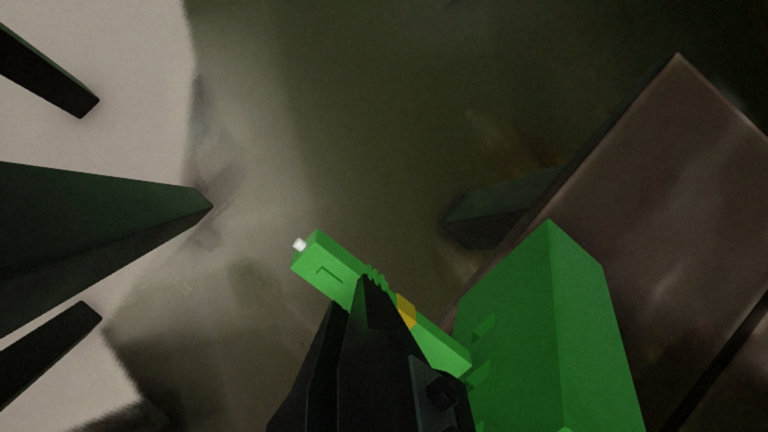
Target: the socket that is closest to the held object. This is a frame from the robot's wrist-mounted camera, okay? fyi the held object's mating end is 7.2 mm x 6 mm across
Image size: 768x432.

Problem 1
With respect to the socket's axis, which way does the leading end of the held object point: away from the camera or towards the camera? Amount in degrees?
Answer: away, 13°

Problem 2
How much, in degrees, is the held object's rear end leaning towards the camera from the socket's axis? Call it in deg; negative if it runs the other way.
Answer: +13

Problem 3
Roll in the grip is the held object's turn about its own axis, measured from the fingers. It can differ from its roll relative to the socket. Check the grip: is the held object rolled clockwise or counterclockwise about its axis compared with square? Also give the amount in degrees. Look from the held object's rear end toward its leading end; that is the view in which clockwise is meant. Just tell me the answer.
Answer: counterclockwise, 3°

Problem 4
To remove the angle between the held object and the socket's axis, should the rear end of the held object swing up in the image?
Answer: yes

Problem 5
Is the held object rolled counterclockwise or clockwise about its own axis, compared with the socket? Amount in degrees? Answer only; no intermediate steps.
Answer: counterclockwise, 5°

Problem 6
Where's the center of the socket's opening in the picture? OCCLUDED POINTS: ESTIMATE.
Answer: (476, 377)

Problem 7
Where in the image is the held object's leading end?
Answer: (461, 367)

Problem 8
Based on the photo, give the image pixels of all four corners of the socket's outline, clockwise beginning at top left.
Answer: (465, 379), (490, 357), (488, 376), (462, 398)

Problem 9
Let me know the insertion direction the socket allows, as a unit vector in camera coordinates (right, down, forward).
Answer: [0.75, 0.66, 0.07]

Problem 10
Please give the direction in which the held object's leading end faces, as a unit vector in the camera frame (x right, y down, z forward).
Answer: [0.74, 0.60, 0.30]

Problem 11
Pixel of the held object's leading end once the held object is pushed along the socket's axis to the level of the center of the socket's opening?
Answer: (473, 377)

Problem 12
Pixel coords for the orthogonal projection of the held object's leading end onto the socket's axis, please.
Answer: (464, 367)

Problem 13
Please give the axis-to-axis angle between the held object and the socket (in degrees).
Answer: 14°
